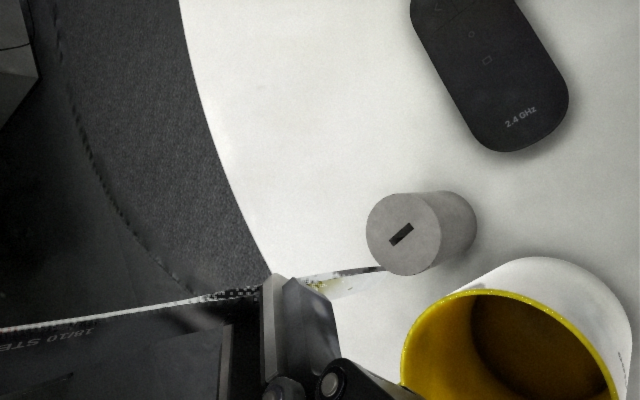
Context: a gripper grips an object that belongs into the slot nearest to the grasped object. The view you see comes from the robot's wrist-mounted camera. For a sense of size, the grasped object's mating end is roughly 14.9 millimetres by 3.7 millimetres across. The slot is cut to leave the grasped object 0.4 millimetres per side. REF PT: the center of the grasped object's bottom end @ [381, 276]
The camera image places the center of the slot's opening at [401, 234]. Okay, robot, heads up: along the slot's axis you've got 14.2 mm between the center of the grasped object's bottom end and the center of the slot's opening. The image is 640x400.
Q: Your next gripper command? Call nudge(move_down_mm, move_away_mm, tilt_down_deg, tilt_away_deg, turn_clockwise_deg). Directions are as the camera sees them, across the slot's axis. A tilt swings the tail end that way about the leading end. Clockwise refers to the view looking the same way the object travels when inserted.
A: nudge(-17.3, -10.8, 4, 6, 11)

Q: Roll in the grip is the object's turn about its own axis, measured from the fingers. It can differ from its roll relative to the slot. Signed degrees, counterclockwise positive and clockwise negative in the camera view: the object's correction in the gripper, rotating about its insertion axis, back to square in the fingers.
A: -10°

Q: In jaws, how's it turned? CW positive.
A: -10°

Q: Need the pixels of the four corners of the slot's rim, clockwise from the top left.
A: [388, 240], [409, 222], [414, 228], [393, 246]

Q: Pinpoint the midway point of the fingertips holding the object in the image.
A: [272, 306]

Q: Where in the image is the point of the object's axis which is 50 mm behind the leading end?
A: [332, 286]

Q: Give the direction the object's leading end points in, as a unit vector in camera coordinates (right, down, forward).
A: [0.52, 0.06, 0.85]

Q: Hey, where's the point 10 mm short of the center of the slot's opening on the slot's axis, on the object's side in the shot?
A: [392, 236]

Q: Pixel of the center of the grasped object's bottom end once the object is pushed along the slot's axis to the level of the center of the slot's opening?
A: [394, 271]

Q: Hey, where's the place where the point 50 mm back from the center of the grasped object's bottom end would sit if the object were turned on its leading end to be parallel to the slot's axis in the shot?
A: [323, 297]

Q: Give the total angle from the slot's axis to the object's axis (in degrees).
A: 7°
